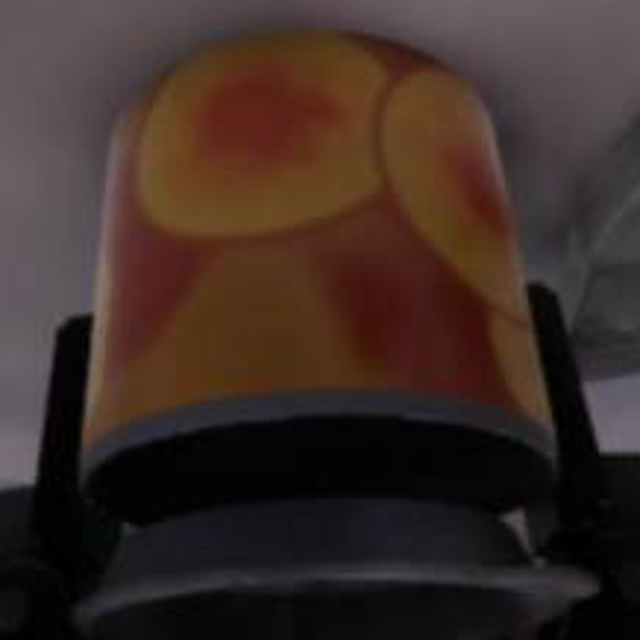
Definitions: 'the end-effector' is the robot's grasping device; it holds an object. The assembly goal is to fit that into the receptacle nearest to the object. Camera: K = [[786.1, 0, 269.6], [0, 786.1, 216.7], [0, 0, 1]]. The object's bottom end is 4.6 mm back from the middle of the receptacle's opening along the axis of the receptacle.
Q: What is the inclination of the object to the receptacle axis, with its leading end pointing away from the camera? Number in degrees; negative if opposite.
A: +0.6
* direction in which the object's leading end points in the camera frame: [-0.03, -0.82, 0.57]
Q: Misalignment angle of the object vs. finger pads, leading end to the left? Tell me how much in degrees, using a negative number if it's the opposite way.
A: 0.0
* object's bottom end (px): (315, 551)
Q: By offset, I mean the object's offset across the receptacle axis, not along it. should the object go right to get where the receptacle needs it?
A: yes
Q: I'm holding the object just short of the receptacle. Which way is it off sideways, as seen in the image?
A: Left.
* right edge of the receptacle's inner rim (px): (548, 487)
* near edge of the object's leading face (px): (311, 496)
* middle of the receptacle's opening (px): (317, 495)
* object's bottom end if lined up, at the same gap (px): (319, 532)
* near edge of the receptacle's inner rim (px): (314, 416)
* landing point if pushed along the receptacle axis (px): (313, 517)
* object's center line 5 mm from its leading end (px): (317, 589)
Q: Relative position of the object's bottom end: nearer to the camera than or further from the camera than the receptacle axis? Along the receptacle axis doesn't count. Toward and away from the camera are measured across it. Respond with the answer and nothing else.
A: further
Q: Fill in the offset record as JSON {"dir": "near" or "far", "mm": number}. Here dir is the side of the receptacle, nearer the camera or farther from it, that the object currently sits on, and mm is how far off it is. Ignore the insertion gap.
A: {"dir": "far", "mm": 12.0}
